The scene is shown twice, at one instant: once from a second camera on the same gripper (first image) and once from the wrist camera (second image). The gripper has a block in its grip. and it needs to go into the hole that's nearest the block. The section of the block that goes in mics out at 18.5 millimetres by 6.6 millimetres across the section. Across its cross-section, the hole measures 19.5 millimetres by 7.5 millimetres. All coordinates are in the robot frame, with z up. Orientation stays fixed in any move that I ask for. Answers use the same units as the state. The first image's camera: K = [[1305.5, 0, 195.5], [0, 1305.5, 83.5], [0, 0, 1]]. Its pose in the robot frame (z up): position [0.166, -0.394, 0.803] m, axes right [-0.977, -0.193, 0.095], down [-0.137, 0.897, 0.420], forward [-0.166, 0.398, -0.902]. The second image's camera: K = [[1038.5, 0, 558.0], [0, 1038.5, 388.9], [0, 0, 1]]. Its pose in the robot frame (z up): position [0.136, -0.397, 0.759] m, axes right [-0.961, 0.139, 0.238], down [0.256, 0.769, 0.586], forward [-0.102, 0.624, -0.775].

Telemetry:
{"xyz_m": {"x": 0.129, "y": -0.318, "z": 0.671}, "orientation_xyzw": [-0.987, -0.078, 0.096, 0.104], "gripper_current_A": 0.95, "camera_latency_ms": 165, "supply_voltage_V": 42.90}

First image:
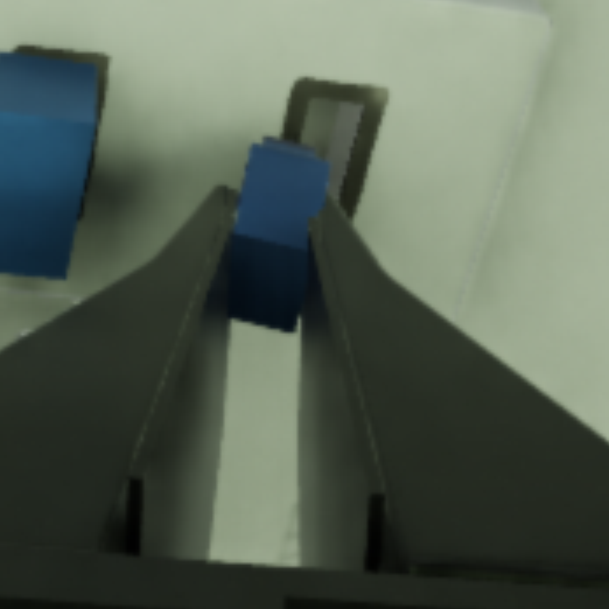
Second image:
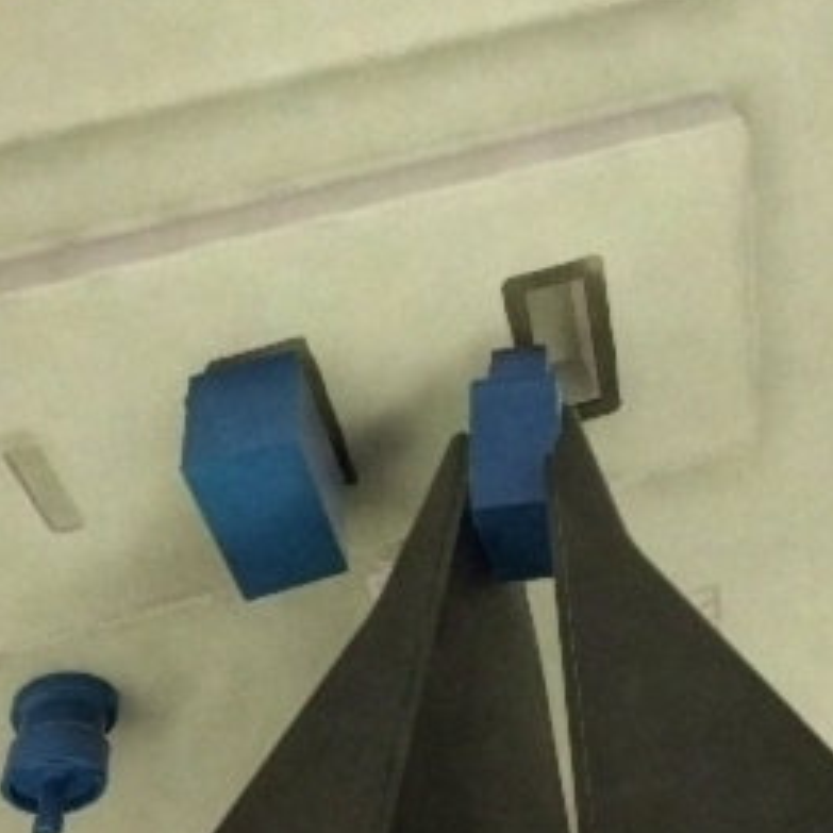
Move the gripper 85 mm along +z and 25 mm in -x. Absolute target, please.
{"x": 0.104, "y": -0.318, "z": 0.756}

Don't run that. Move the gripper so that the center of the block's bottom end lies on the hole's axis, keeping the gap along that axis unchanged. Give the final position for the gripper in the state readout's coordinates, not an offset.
{"x": 0.123, "y": -0.322, "z": 0.671}
